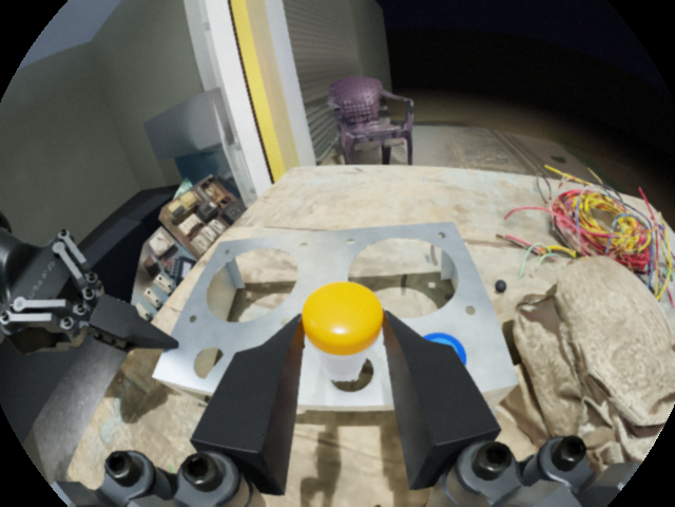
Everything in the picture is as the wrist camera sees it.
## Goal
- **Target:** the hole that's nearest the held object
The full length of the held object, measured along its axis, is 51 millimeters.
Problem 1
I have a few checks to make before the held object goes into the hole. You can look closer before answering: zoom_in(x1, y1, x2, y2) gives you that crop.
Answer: zoom_in(280, 280, 410, 410)
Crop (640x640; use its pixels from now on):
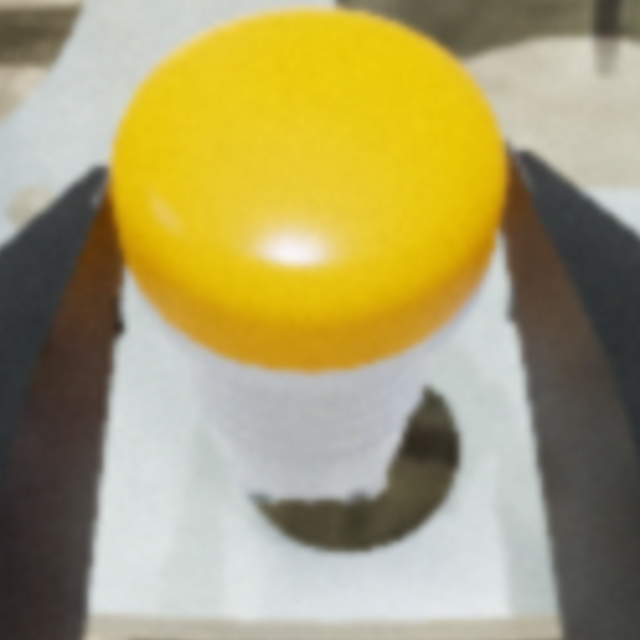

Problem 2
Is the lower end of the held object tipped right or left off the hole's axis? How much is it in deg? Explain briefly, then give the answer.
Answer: Lower end at (308, 454)
50 mm back along its center line: (308, 121)
If it were straight, that would be at (211, 155)
The difference has a component of 103.0 px right
At about 15.3 px/mm, that's 103.0 / 15.3 = 6.7 mm
Its top leans asin(6.7 / 50) = 8° that way, so its lower end points left
So: Left, 8°

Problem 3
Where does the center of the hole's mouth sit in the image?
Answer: (350, 451)

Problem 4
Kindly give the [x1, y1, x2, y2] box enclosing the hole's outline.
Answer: [243, 355, 460, 553]

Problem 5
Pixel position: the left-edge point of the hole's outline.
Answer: (244, 481)

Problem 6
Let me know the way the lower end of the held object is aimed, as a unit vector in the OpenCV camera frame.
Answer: [0.02, 0.79, 0.61]

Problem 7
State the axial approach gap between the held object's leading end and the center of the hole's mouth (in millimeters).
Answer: 2.2 mm

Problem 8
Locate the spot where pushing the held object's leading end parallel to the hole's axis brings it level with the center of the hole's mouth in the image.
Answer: (311, 463)
